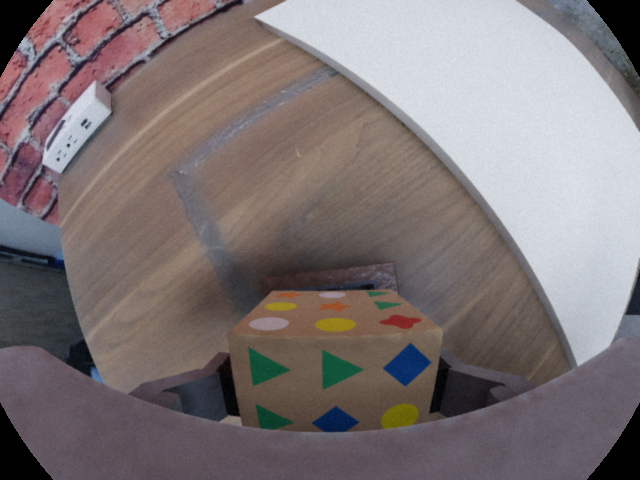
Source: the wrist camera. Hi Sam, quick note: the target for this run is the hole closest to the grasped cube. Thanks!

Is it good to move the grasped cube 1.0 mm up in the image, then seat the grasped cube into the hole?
Not yet. That move goes the wrong way. Tilt the grasped cube's rear end 2 degrees left and 12 degrees up in the image, pivoting on its leading end. Turn it 6 degrees counterclockwise, as seen from its rear end. Move the grasped cube 1.0 mm down in the image. Then push it straight in.

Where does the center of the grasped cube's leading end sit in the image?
x=332, y=345

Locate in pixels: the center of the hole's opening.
x=332, y=335

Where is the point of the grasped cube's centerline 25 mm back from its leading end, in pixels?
x=333, y=372

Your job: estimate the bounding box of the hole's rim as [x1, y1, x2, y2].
[281, 283, 382, 381]

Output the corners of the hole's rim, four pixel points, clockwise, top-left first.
x=281, y=293, x=373, y=283, x=382, y=372, x=291, y=381

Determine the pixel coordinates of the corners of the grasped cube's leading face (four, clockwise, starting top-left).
x=272, y=290, x=391, y=288, x=384, y=388, x=278, y=390

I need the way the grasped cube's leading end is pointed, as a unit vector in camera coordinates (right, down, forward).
[0.03, 0.00, 1.00]

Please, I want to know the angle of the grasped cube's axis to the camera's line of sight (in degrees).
25

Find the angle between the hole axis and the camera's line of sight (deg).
11

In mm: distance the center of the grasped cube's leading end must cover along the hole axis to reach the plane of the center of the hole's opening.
Hard to tell from nearly end-on: about 27 to 43 mm. A side view would settle it.

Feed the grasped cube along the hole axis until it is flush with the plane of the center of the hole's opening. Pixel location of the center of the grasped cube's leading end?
x=333, y=333
